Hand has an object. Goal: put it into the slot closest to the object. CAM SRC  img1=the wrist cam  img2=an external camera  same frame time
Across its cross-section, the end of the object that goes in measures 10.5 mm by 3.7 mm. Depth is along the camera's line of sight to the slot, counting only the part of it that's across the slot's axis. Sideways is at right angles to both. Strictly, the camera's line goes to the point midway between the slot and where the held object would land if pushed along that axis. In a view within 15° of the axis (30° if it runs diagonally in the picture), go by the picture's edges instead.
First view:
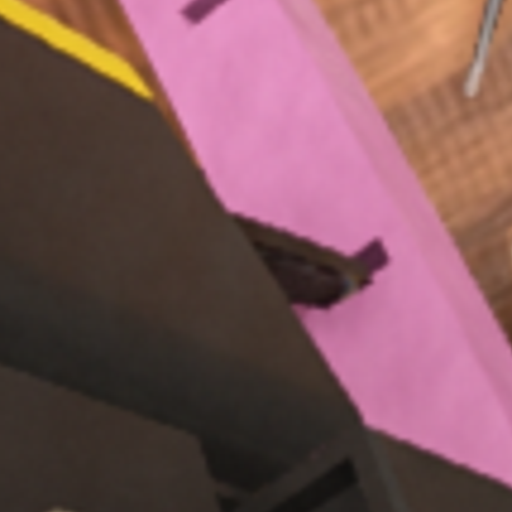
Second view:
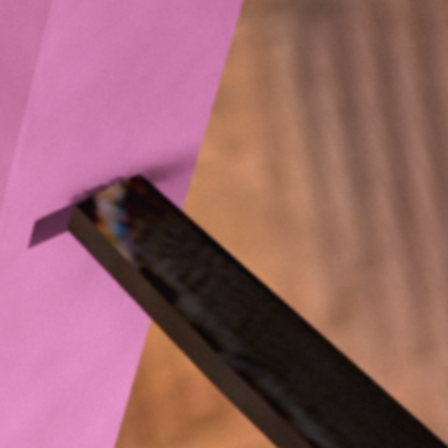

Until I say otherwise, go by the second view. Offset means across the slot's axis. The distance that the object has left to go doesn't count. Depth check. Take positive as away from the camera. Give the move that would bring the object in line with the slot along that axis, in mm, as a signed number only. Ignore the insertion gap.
+0.7

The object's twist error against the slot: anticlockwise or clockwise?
The twist error is clockwise.

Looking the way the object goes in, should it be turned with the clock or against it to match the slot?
Against it

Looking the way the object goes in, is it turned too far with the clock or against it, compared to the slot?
With it

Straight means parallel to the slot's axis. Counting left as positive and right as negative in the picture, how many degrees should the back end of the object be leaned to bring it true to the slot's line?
7°

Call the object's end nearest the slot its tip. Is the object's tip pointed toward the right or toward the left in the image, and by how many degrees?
Toward the left, 7°

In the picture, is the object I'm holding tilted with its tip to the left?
Yes

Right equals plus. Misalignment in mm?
2.5 mm

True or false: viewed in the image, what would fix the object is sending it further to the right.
False

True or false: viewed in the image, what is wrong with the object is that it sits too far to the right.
True
